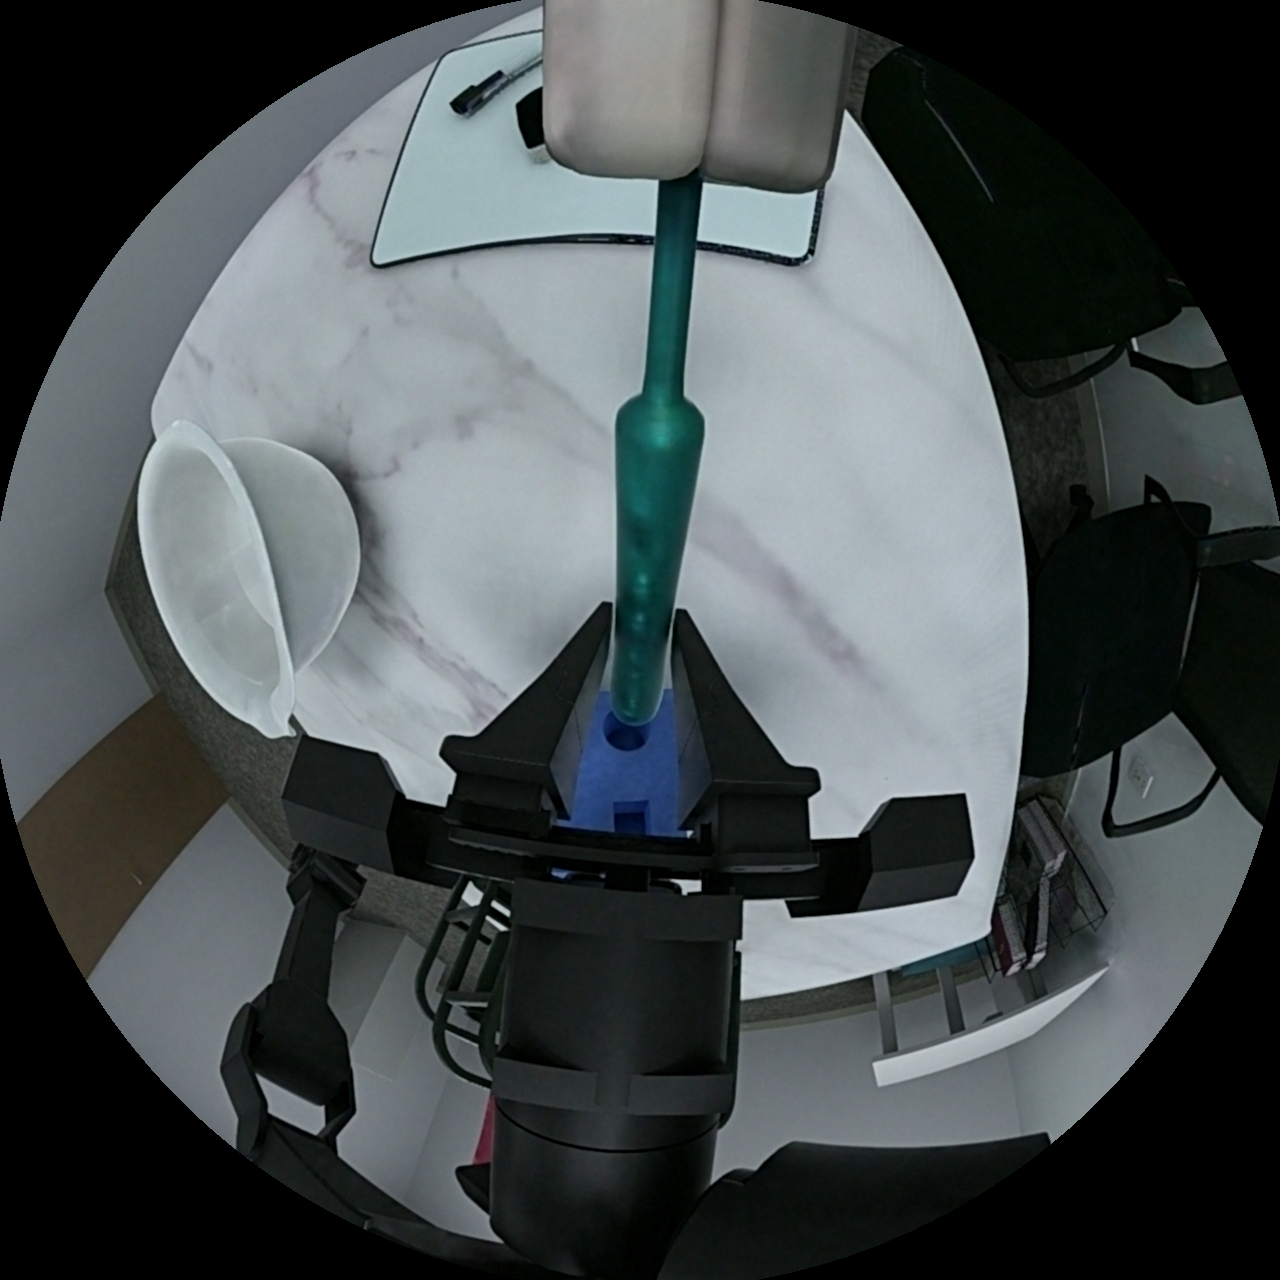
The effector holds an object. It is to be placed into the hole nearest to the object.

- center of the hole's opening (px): [626, 728]
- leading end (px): [634, 705]
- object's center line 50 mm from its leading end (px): [639, 653]
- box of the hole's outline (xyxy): [602, 706, 650, 751]
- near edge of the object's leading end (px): [632, 726]
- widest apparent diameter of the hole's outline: 48 px
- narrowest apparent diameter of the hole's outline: 44 px
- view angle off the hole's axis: 21 degrees
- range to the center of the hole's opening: 25.6 cm
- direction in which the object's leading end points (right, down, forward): [-0.05, 0.54, 0.84]
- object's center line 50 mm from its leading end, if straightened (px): [641, 653]
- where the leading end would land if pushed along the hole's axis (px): [630, 734]
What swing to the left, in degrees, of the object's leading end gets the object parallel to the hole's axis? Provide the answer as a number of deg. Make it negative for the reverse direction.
1
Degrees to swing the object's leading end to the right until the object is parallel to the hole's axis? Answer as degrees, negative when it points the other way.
-1
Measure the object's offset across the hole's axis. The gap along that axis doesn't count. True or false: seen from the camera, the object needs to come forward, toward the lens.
False
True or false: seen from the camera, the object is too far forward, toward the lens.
True
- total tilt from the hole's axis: 1 degree
